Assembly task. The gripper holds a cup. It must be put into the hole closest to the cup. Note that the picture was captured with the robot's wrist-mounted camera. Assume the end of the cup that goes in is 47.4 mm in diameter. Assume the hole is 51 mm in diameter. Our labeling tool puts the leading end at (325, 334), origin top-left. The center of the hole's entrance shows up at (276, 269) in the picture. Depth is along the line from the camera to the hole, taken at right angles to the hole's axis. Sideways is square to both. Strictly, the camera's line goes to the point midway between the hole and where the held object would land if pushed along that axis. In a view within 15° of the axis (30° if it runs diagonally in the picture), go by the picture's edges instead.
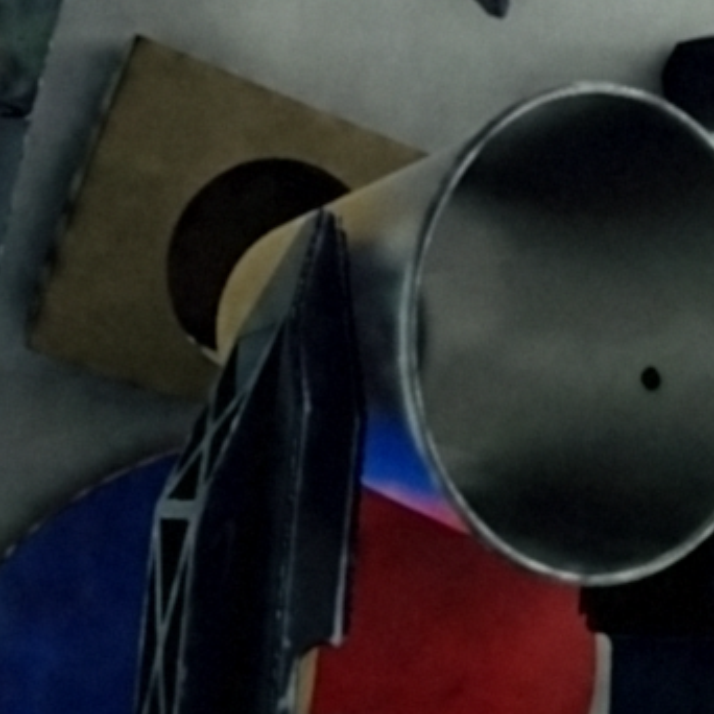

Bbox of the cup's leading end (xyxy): [214, 219, 425, 449]
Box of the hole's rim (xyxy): [166, 158, 379, 376]
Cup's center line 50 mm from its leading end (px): (474, 335)
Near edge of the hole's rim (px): (182, 211)
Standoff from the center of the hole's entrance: 38.5 mm
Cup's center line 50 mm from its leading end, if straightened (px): (441, 404)
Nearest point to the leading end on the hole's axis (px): (332, 298)
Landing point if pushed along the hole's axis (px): (270, 298)
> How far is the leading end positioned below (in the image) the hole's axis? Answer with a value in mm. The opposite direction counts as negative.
6.6
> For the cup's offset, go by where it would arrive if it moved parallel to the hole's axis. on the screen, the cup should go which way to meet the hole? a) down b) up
b
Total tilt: 13 degrees
